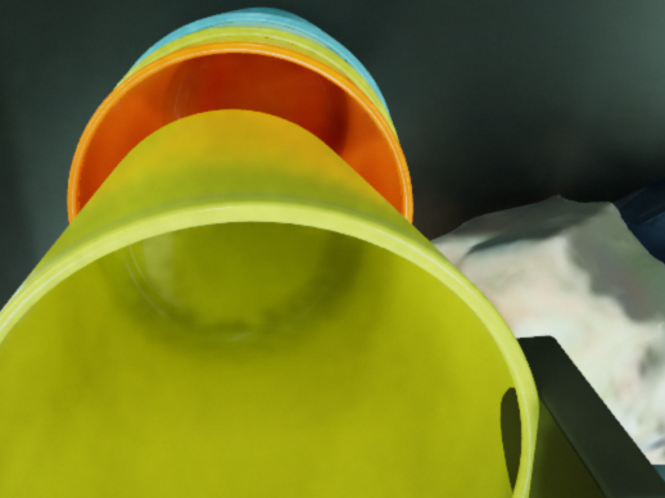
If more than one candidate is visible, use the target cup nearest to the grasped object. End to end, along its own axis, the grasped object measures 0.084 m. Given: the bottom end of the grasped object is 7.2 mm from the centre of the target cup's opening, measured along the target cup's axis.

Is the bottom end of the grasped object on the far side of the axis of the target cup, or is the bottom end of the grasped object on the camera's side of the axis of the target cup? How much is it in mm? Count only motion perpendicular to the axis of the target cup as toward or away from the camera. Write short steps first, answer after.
Leading end at (230, 230), target cup at (237, 216)
Gap along the axis ≈ 7.2 mm
Pushed straight in, it lands at (232, 218)
Its miss has a component of 2.8 px away from the camera
Scale that way ≈ 4.13 px/mm
Offset = 2.8 / 4.13 = 0.7 mm
Answer: Far side, 0.7 mm
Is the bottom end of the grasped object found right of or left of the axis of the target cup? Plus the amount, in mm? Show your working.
Leading end at (230, 230), target cup at (237, 216)
Gap along the axis ≈ 7.2 mm
Pushed straight in, it lands at (232, 218)
Its miss has a component of 4.6 px left
Scale that way ≈ 4.46 px/mm
Offset = 4.6 / 4.46 = 1.0 mm
Answer: Left, 1.0 mm
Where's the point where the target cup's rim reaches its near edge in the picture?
(268, 55)
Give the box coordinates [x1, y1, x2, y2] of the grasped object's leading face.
[110, 114, 348, 335]
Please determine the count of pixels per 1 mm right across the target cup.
4.5
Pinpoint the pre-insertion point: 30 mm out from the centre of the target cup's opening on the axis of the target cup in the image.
(227, 273)
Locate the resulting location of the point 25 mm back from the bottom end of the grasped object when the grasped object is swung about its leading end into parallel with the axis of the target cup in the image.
(220, 280)
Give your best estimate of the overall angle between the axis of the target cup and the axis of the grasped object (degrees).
6°
